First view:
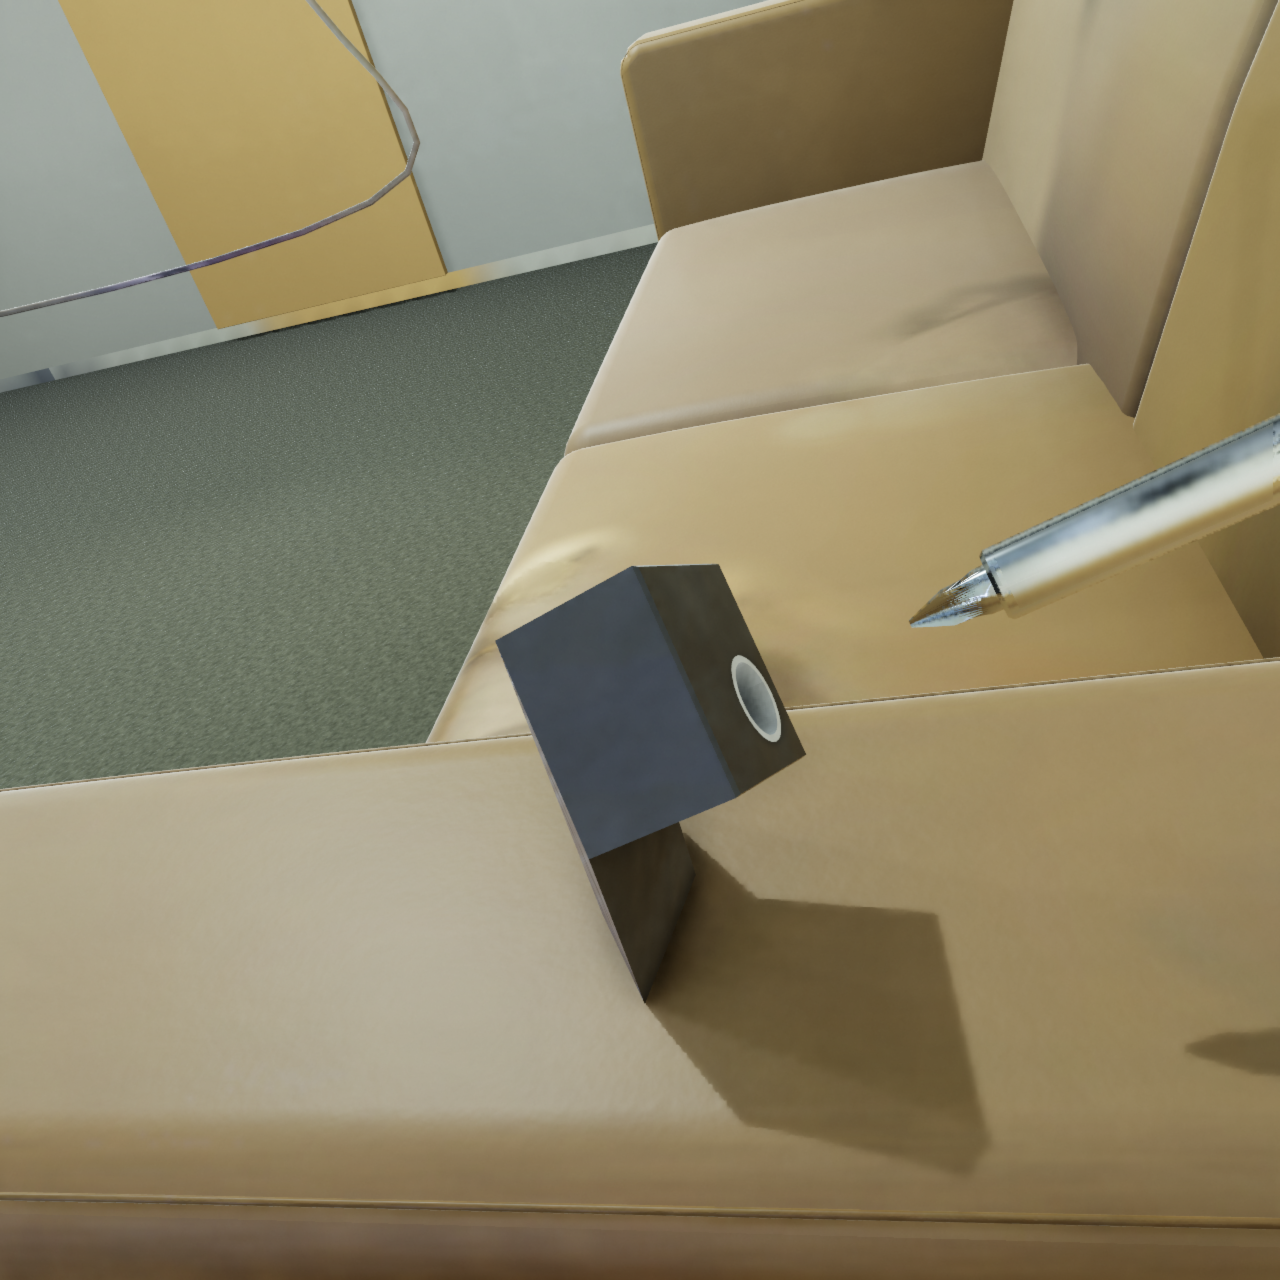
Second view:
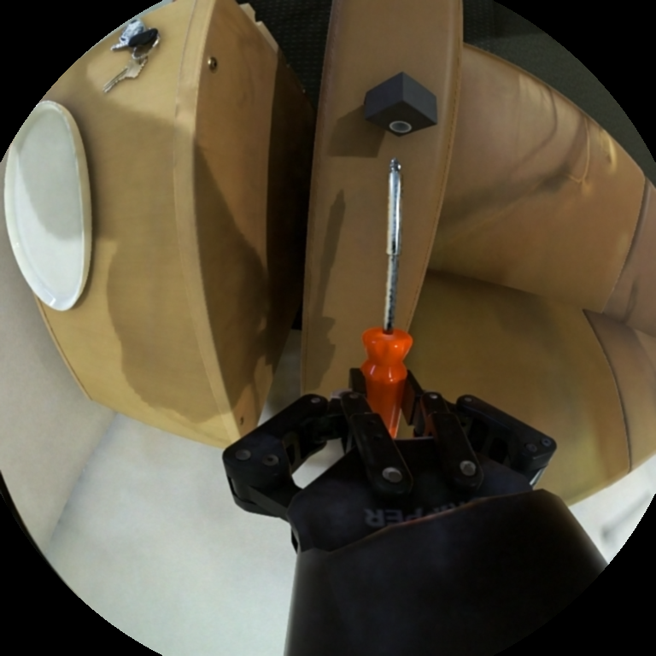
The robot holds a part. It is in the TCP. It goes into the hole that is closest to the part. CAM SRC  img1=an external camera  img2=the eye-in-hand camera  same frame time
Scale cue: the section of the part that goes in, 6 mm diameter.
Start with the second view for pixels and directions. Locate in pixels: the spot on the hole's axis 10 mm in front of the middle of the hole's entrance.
[400, 139]
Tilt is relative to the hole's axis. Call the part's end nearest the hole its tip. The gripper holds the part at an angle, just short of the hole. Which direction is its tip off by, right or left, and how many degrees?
Left, 3 degrees
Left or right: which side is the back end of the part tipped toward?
Right
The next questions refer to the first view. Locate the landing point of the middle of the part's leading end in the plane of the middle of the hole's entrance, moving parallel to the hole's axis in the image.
[745, 699]
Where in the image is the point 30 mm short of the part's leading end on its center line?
[1149, 517]
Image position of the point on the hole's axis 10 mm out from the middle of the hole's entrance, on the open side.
[820, 669]
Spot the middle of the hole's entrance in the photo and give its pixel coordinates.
[756, 698]
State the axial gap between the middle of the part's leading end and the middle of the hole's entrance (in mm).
24.4 mm
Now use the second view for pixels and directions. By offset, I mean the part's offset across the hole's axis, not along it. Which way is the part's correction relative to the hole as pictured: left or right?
Right
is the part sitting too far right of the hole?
no
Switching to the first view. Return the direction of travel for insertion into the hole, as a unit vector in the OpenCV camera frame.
[-0.81, 0.41, 0.41]
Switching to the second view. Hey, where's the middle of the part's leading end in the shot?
[394, 157]
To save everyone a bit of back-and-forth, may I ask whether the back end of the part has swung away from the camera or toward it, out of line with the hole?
Away
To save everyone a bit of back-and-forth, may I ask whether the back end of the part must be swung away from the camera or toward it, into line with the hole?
Toward
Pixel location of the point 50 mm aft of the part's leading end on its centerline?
[393, 240]
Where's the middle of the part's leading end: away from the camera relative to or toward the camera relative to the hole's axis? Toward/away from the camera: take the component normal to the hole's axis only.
Toward
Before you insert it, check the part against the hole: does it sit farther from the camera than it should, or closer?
Closer
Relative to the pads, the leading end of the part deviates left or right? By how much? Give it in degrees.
Left, 1°
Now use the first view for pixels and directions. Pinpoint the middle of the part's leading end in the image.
[910, 623]
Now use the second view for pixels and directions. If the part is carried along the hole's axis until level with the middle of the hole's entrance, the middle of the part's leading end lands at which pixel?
[395, 123]
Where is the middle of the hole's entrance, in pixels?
[400, 126]
